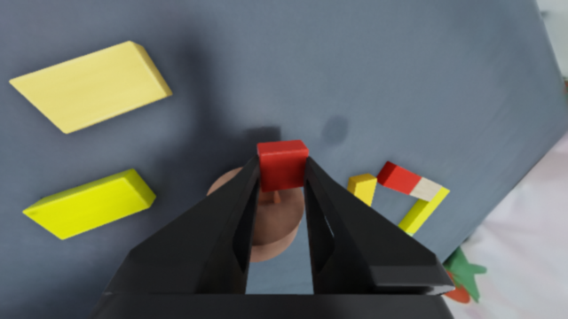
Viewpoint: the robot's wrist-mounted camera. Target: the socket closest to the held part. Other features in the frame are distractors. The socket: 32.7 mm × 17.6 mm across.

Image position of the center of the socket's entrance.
[257, 196]
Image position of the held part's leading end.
[281, 183]
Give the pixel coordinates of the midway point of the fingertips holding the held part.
[282, 162]
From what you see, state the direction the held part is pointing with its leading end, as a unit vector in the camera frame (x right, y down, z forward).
[-0.03, 0.85, 0.53]
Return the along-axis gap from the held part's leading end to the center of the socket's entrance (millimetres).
14.1 mm
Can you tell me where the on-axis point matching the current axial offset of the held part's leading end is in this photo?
[258, 183]
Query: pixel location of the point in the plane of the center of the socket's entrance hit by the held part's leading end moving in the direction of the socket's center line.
[279, 196]
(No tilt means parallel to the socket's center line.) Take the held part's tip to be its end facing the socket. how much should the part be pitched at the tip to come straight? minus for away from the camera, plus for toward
-6.0°
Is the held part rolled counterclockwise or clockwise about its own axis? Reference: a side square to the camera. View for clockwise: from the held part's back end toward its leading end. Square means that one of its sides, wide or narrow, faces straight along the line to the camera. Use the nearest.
counterclockwise
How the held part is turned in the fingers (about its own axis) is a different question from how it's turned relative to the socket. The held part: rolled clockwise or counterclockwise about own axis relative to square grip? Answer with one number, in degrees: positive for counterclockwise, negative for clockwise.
13.7
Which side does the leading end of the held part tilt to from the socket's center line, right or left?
right
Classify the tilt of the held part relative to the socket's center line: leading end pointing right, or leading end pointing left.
right
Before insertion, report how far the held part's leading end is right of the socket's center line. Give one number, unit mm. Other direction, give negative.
16.4
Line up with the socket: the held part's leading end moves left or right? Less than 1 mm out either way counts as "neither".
left
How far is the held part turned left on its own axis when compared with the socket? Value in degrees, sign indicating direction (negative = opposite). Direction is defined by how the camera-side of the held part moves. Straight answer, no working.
2.3
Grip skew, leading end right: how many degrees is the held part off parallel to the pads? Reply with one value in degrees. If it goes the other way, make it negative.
0.8
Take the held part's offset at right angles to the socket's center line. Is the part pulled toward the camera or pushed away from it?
pushed
